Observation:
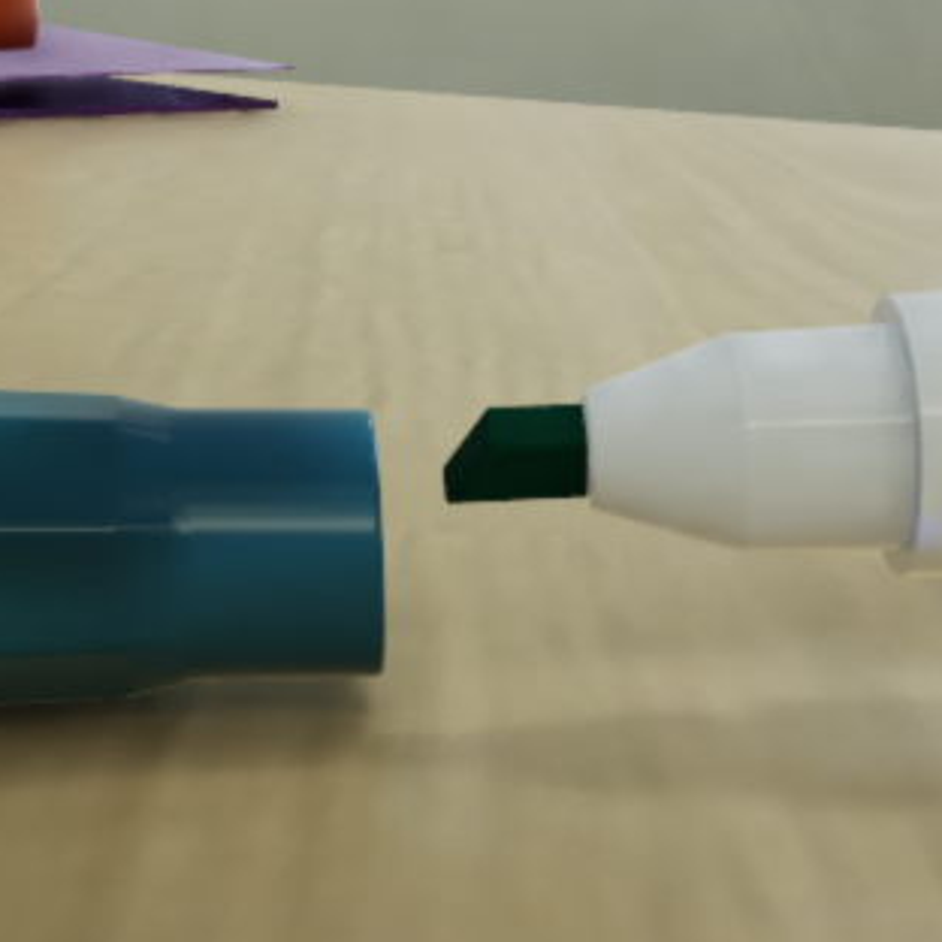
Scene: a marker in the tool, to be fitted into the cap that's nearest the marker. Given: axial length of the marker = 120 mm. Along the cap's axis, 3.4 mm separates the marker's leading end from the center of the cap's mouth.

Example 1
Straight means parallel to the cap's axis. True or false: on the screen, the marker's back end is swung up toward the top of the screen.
True
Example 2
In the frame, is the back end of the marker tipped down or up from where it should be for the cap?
up
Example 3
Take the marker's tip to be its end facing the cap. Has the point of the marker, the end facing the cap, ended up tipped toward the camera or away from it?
Away from it
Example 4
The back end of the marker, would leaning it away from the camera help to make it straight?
Yes
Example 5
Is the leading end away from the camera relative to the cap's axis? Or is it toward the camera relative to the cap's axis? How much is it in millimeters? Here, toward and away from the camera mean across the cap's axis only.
Can't tell exactly from this view: somewhere between 8.0 mm toward and 8.0 mm away. A closer look or another angle would help.
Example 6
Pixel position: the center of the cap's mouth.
[377, 543]
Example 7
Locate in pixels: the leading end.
[442, 468]
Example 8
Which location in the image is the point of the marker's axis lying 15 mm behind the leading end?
[721, 456]
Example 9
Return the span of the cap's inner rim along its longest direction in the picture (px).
236
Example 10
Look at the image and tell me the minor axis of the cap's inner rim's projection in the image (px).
10
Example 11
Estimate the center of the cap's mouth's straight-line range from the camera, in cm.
12.7 cm
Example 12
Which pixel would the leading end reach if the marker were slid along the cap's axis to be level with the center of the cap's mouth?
[377, 468]
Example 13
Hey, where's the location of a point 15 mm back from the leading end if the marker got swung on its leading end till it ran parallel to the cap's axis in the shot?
[719, 468]
